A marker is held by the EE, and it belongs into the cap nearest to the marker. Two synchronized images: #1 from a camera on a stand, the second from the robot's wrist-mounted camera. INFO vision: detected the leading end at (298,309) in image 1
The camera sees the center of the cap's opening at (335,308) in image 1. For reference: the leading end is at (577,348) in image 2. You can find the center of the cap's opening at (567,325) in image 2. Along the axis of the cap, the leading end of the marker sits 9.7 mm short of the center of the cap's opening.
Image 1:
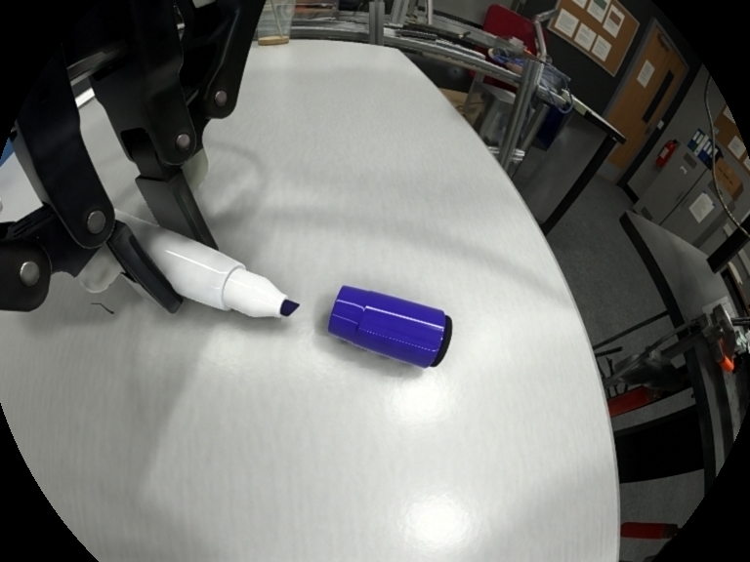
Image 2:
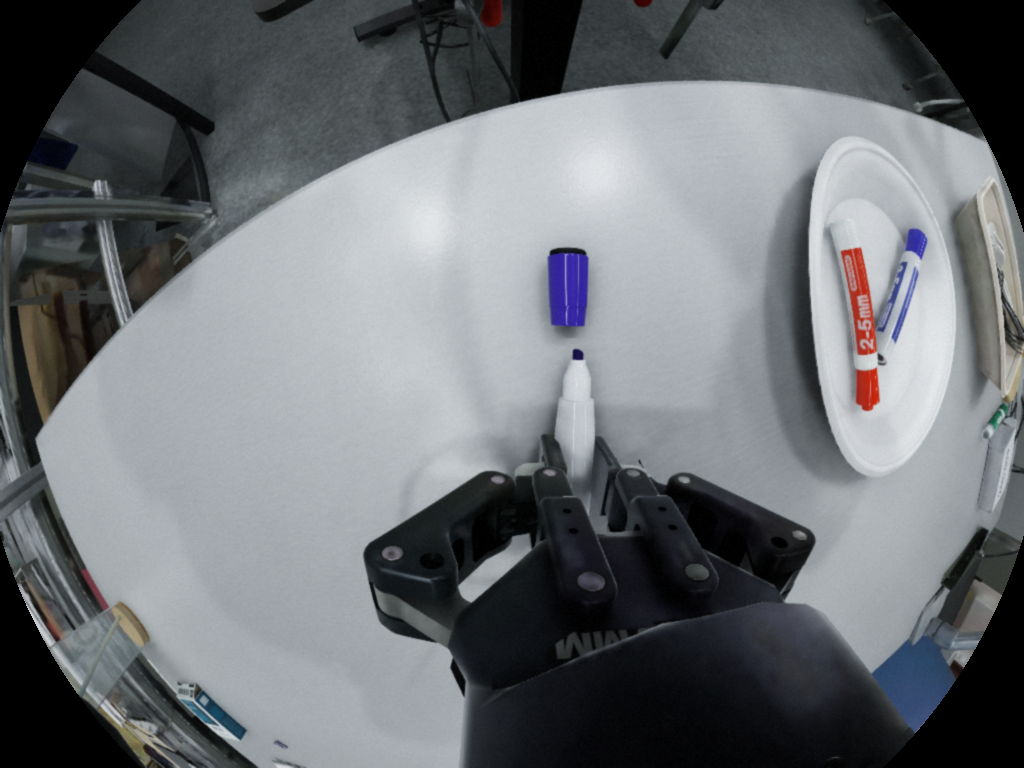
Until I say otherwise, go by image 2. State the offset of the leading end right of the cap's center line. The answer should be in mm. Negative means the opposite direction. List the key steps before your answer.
Leading end at (577,348), cap at (567,325)
Gap along the axis ≈ 9.7 mm
Pushed straight in, it lands at (577,326)
Its miss has a component of 10.0 px right
Scale that way ≈ 2.34 px/mm
Offset = 10.0 / 2.34 = 4.3 mm
=> 4.3
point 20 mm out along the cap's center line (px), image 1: (273,287)
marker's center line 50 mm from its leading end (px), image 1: (171,257)
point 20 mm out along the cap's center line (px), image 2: (566,372)
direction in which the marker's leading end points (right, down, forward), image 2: [0.02, -0.99, -0.14]
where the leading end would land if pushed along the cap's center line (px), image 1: (330,320)
